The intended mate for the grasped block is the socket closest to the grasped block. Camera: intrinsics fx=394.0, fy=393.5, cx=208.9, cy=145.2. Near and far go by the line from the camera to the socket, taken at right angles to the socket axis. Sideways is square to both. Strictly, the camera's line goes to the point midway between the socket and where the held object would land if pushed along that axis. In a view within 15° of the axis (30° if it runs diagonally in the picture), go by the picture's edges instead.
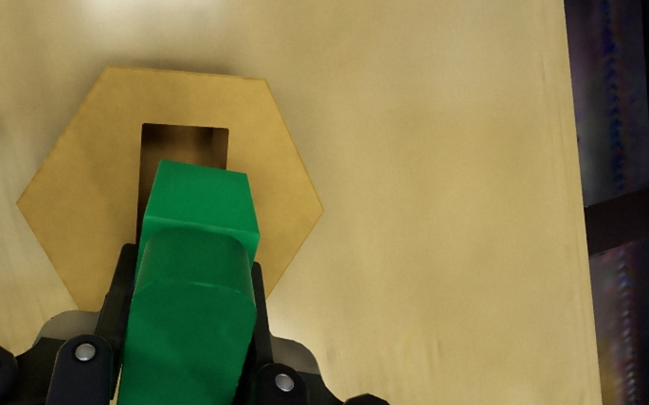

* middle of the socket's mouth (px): (181, 207)
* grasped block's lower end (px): (189, 241)
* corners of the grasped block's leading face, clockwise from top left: (160, 158), (248, 173), (214, 311), (138, 300)
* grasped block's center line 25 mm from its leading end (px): (186, 287)
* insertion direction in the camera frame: [-0.18, -0.10, 0.98]
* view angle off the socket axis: 16 degrees
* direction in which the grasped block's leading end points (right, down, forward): [0.00, -0.36, 0.93]
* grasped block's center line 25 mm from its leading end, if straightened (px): (199, 268)
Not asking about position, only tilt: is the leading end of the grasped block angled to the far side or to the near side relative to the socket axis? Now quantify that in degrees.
11 degrees to the near side
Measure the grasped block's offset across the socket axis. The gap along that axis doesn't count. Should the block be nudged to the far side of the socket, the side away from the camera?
No
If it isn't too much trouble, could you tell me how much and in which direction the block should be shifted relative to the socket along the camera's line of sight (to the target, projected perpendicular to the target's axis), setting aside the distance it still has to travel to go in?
9.5 mm toward the camera
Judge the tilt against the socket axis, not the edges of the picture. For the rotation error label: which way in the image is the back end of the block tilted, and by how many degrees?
Left, 14°
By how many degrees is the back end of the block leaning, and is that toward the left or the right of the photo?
14°, toward the left.
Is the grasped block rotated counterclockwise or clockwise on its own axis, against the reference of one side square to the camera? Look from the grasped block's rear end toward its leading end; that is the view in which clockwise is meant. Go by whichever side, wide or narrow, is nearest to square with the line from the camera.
clockwise
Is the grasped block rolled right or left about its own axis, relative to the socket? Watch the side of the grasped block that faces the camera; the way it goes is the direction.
right
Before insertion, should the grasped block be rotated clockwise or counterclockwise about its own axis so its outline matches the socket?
counterclockwise
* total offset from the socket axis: 9.7 mm
